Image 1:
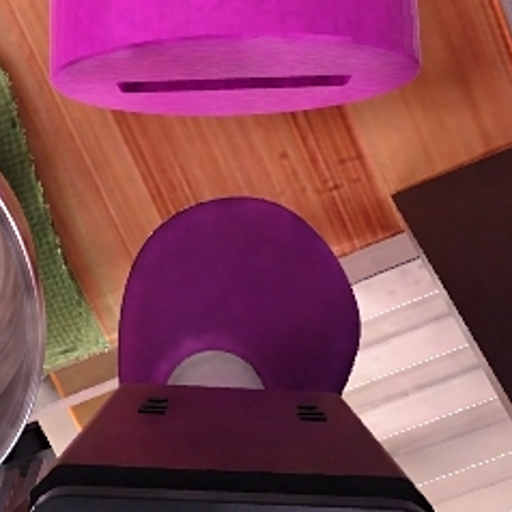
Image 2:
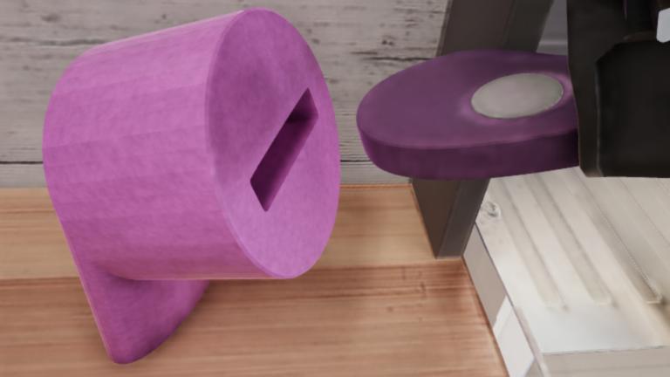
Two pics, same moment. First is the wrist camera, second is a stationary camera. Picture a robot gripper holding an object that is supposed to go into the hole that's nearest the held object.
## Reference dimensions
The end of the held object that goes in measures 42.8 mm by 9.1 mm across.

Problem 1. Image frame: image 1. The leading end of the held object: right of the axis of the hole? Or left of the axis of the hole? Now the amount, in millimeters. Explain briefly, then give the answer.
Leading end at (237, 197), hole at (233, 84)
Gap along the axis ≈ 22.2 mm
Pushed straight in, it lands at (233, 79)
Its miss has a component of 0.8 px right
Scale that way ≈ 5.28 px/mm
Offset = 0.8 / 5.28 = 0.2 mm
Answer: 0.2 mm right
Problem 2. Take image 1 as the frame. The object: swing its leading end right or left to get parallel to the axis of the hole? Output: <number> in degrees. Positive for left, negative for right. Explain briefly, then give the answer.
Leading end at (237, 197)
30 mm back along its center line: (238, 364)
If it were straight, that would be at (243, 364)
The difference has a component of 4.9 px left
At about 5.61 px/mm, that's 4.9 / 5.61 = 0.9 mm
Its tail end leans asin(0.9 / 30) = 2° that way, so its leading end points right
Answer: 2
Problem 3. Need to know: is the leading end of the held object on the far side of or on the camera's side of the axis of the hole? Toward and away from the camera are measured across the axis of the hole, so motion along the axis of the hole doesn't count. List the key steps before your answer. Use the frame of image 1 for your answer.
Image 1: leading end at (237, 197), hole at (233, 84)
Image 2: leading end at (362, 118), hole at (288, 144)
Let g be the gap along the axis, d the offset away from image 1's camera, and s the offset to the right in image 1
s ≈ 0.2 mm
In image 1 it looks 20.7 mm out along the axis: 0.98 g + 0.21 d = 20.7
In image 2 it looks -3.9 mm across the axis (down is positive): 0.85 d - 0.53 s = -3.9
Solving: g = 22.1 mm, d = -4.5 mm
Answer: Camera's side
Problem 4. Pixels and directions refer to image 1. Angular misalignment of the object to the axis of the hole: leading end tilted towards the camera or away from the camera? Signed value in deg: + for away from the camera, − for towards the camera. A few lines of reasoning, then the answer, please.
If it were straight, the object would be seen about 85° from end-on
It's seen about 86° from end-on
Its tail end leans 86 - 85 = 1° away from the camera, so its leading end points towards the camera
Answer: -1
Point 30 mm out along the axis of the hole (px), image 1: (238, 240)
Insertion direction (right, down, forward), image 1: [-0.02, -0.99, 0.15]
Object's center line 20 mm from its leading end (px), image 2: (444, 109)
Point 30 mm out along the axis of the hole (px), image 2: (398, 130)
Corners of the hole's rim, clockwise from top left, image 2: (307, 85), (319, 116), (265, 214), (248, 180)
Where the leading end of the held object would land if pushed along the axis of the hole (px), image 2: (282, 129)
